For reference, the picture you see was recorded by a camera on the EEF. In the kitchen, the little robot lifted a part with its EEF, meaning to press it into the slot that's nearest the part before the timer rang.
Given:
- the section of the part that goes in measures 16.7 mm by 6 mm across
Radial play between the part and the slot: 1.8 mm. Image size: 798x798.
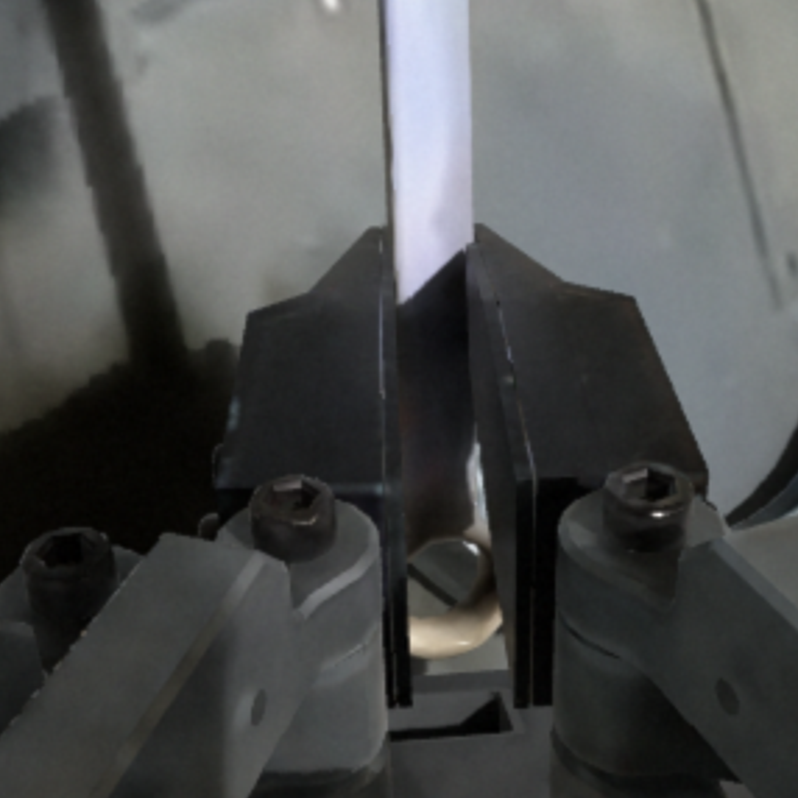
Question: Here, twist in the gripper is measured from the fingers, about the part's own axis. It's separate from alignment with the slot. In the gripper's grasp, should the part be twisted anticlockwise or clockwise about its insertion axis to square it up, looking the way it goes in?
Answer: Clockwise
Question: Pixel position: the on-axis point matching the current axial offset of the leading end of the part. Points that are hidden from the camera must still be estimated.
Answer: (415, 647)
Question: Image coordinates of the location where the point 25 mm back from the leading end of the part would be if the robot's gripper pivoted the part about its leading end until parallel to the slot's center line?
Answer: (432, 433)
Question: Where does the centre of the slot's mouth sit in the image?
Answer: (418, 716)
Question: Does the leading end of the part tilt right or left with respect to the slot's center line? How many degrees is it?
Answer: 0°
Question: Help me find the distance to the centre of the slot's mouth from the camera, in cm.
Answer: 14.5 cm
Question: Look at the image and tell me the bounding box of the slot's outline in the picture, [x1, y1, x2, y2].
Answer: [327, 688, 515, 746]
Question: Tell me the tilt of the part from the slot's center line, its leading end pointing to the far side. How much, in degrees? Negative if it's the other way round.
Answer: +1
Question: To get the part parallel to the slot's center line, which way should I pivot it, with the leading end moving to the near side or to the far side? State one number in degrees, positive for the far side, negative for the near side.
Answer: -1
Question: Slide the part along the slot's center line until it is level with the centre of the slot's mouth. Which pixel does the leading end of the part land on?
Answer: (440, 716)
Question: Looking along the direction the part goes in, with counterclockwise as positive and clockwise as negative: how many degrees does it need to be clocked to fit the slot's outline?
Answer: -11°
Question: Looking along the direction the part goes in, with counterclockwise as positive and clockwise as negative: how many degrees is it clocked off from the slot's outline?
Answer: 11°
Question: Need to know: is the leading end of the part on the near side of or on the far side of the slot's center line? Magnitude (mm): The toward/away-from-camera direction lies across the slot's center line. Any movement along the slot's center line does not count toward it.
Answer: 0 mm
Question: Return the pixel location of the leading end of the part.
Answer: (438, 647)
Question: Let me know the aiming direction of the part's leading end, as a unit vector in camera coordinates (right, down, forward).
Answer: [0.05, 0.96, 0.28]
